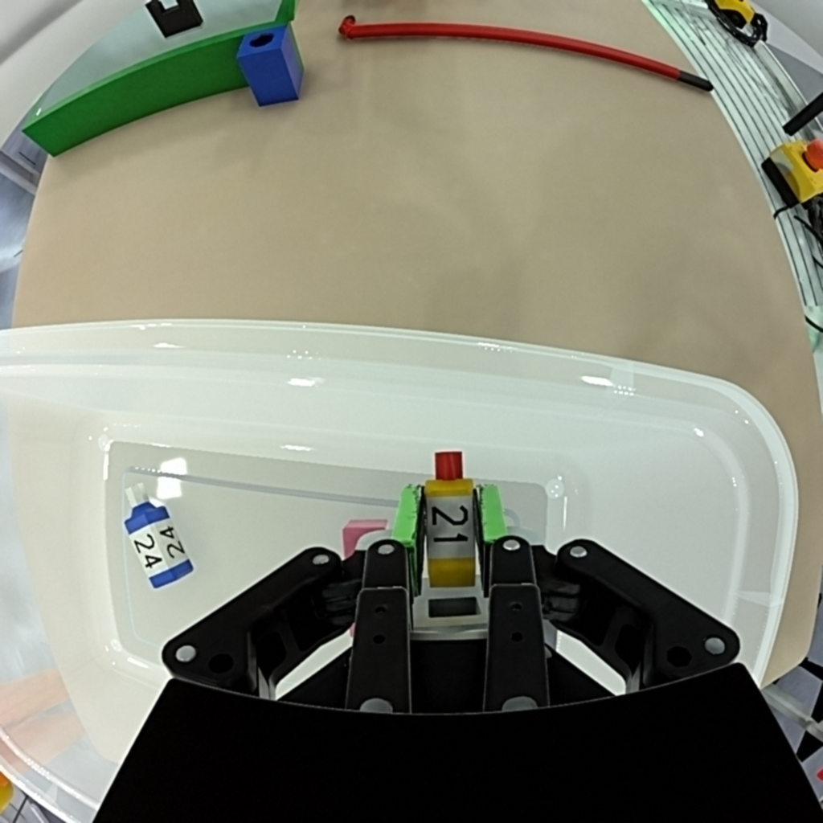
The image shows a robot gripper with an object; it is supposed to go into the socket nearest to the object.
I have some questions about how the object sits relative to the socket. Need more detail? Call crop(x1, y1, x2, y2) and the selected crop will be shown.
crop(370, 400, 610, 640)
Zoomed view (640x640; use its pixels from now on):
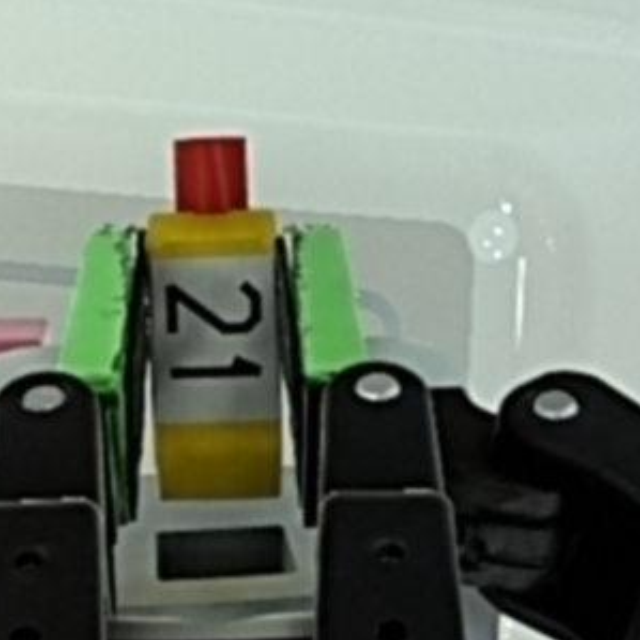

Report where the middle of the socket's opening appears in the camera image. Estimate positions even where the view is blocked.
[223, 552]

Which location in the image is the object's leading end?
[219, 500]

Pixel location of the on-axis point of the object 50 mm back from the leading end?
[211, 178]

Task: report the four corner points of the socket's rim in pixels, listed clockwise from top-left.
[155, 531], [282, 524], [298, 573], [156, 581]

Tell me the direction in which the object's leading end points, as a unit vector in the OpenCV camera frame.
[0.03, 0.99, -0.15]

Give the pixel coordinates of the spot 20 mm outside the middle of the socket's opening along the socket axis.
[220, 428]

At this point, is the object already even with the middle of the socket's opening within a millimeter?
no

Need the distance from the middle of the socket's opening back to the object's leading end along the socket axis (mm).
6.4 mm

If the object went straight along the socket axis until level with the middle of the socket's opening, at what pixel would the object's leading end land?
[220, 537]

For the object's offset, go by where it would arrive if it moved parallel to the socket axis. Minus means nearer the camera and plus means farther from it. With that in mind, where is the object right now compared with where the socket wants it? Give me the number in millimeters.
+5.8 mm

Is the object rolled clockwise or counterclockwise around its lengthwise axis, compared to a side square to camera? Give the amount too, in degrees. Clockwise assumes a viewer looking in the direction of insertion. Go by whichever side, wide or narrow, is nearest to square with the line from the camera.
clockwise, 1.4°

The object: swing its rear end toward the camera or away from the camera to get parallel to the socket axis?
toward

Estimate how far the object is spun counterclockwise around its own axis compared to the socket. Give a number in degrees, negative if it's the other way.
-4.8

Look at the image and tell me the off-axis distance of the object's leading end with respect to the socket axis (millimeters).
5.8 mm
